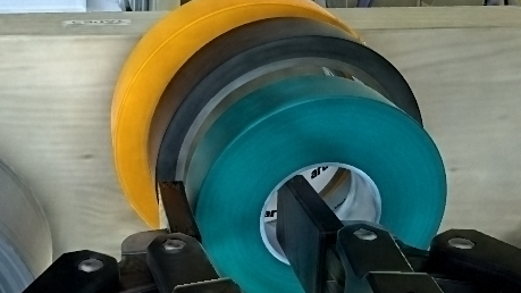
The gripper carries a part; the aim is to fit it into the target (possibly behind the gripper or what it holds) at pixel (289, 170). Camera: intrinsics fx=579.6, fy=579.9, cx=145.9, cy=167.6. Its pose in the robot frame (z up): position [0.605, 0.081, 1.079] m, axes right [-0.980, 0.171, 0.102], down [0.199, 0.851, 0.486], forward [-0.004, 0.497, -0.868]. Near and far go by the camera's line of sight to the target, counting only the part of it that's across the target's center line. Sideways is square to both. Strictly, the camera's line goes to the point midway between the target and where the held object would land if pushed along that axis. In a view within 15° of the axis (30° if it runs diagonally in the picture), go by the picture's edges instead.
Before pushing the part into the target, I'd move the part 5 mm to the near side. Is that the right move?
No. That move goes the wrong way. Swing the part's tail end 4° to the far side, pivoting on its leading end. Shift the part 5 mm to the far side. Then push it straight in.
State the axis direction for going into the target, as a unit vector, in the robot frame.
[0.00, 0.00, -1.00]
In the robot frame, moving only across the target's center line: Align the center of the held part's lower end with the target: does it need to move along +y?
yes
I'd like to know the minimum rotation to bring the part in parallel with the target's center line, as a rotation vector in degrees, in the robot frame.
[-4, -2, 0]
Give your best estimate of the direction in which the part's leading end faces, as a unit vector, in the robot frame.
[-0.03, 0.07, -1.00]
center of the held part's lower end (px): x=299, y=186
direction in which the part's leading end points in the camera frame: [-0.06, -0.43, 0.90]
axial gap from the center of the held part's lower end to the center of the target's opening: 17 mm
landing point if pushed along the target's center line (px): x=283, y=160
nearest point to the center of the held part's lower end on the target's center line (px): x=307, y=197
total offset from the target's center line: 5 mm
